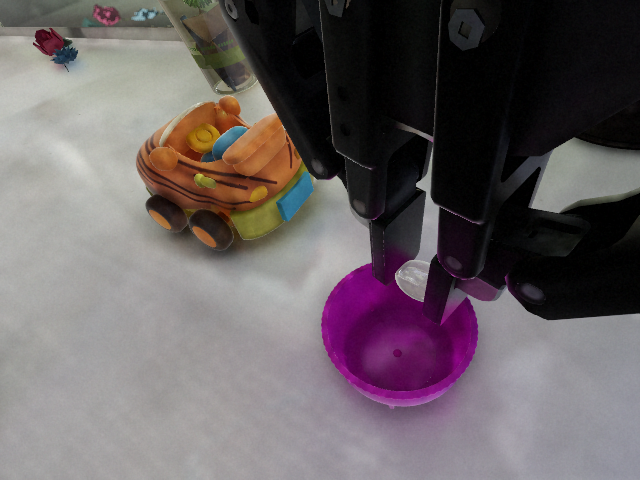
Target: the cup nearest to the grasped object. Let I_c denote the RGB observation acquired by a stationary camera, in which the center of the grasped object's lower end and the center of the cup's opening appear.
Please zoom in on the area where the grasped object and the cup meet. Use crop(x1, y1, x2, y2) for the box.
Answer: crop(270, 110, 640, 480)
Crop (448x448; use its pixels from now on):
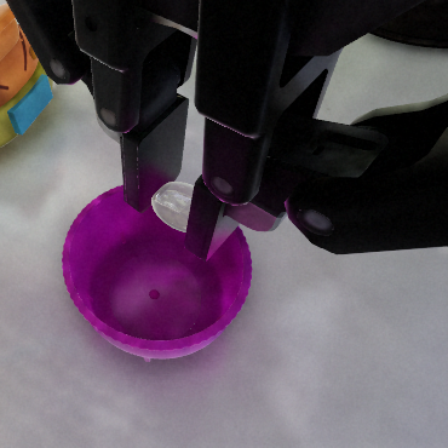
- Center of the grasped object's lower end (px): [182, 212]
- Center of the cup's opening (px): [152, 252]
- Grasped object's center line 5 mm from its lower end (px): [186, 200]
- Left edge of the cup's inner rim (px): [69, 247]
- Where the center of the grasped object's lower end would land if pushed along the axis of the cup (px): [181, 220]
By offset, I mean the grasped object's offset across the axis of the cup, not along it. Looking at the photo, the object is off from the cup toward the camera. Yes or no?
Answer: No
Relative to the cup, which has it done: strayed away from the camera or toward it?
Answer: away
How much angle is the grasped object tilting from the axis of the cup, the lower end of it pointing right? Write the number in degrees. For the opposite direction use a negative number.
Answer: -16
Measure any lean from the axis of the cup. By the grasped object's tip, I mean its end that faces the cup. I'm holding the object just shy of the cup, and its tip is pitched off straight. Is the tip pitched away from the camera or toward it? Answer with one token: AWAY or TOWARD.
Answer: TOWARD
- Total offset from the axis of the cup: 1.5 cm
